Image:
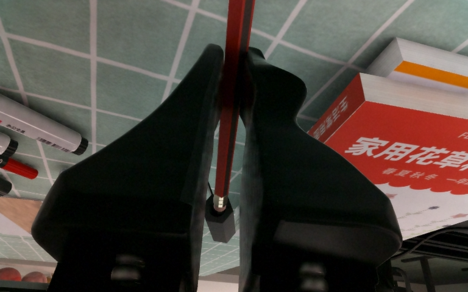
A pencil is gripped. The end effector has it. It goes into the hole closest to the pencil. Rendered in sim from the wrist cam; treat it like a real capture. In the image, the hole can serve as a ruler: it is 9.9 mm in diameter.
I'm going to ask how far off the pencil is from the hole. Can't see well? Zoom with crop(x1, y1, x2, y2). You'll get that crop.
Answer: crop(150, 150, 250, 250)
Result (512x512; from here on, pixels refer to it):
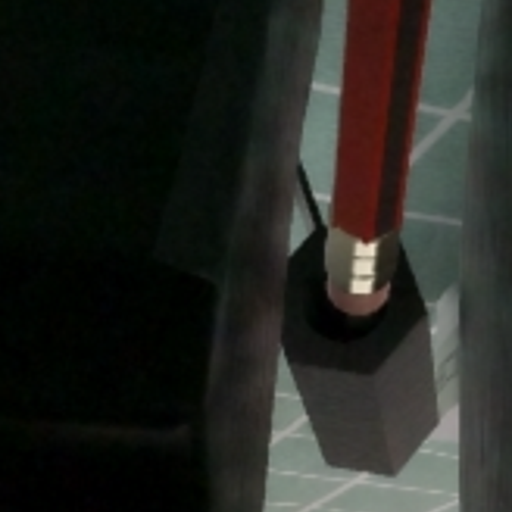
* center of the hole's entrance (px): (344, 298)
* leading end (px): (357, 291)
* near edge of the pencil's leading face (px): (364, 318)
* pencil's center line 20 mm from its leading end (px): (367, 196)
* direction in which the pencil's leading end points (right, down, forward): [-0.09, 0.63, 0.77]
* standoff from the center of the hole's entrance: 2.4 mm
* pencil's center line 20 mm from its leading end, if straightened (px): (343, 226)
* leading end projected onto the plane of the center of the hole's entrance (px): (358, 297)

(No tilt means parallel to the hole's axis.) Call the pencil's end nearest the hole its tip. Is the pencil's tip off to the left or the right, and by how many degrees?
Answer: The left, 9°

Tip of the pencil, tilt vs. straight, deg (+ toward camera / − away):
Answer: 8°

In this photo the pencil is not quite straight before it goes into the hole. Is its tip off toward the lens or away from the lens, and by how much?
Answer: Toward the lens, 8°

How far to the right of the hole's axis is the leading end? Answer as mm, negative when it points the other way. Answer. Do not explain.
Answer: 1.6

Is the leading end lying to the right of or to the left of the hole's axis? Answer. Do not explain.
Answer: right
